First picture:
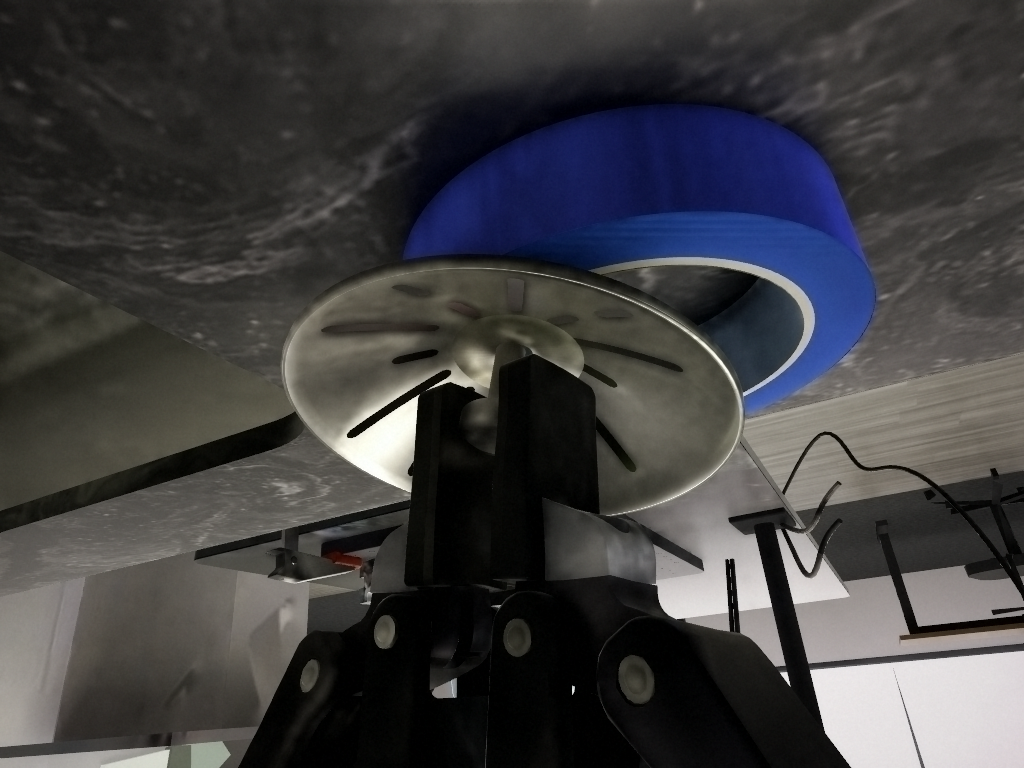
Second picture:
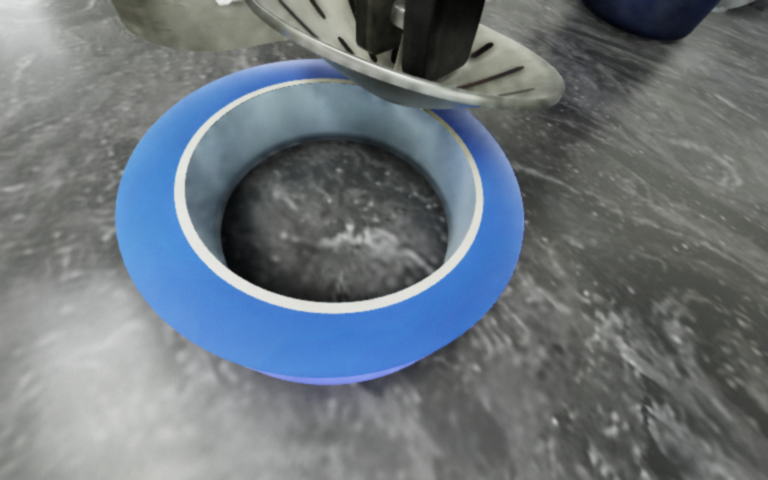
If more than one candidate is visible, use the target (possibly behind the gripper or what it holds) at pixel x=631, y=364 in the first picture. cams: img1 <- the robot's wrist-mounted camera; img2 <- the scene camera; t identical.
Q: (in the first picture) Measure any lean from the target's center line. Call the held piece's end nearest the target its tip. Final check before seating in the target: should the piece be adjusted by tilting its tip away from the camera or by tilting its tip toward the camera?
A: It should be adjusted by tilting its tip 9° toward the camera.
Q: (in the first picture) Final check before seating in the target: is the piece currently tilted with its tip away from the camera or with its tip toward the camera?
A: It is tilted with its tip 9° away from the camera.
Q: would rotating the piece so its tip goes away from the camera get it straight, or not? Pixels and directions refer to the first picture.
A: no
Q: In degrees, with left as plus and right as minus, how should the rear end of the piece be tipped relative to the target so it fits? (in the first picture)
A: -10°
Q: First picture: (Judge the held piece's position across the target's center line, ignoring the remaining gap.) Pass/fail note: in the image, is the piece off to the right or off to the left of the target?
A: Off to the left
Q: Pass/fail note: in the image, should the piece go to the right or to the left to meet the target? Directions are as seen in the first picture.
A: To the right
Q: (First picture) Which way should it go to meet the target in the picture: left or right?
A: Right
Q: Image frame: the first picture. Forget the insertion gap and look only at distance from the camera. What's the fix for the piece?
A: Move it away from the camera.
